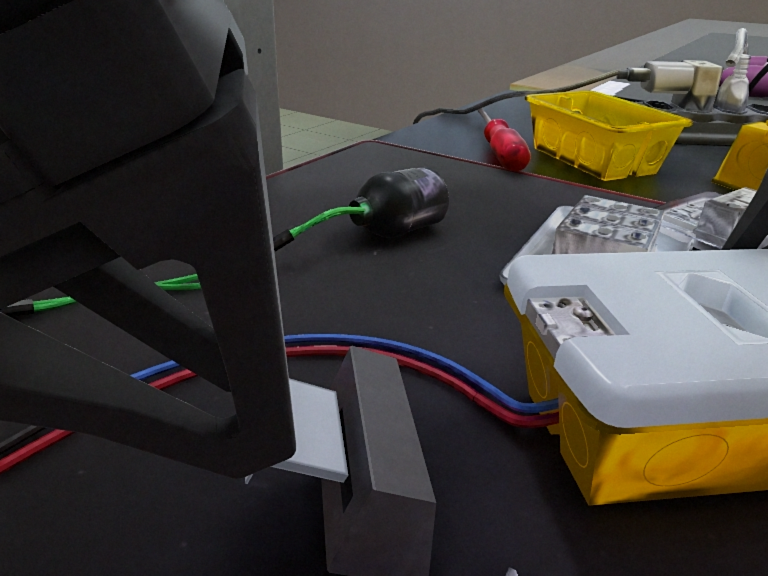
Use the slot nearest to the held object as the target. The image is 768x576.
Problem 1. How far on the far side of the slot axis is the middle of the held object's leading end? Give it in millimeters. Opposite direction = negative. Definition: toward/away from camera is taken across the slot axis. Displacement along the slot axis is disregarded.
-5.6
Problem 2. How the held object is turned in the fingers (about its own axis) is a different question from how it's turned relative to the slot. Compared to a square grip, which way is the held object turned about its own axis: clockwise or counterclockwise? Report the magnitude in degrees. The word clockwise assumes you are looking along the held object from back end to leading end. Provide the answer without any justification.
counterclockwise, 0.8 deg
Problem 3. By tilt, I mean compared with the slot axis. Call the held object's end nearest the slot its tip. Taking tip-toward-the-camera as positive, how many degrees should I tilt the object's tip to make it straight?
4.8 degrees
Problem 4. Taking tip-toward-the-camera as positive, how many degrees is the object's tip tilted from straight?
-4.8 degrees
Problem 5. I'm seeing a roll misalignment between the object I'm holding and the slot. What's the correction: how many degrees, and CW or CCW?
2.7° CCW
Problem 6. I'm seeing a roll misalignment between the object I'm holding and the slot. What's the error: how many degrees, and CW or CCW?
2.7° CW
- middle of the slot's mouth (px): (342,455)
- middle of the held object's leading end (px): (339,433)
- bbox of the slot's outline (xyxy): [334, 406, 353, 513]
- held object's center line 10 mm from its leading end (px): (301,423)
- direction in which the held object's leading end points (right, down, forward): [0.87, 0.32, 0.38]
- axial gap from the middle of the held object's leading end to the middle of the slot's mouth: 3.9 mm
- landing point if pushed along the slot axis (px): (354,437)
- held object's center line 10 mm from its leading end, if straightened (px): (300,424)
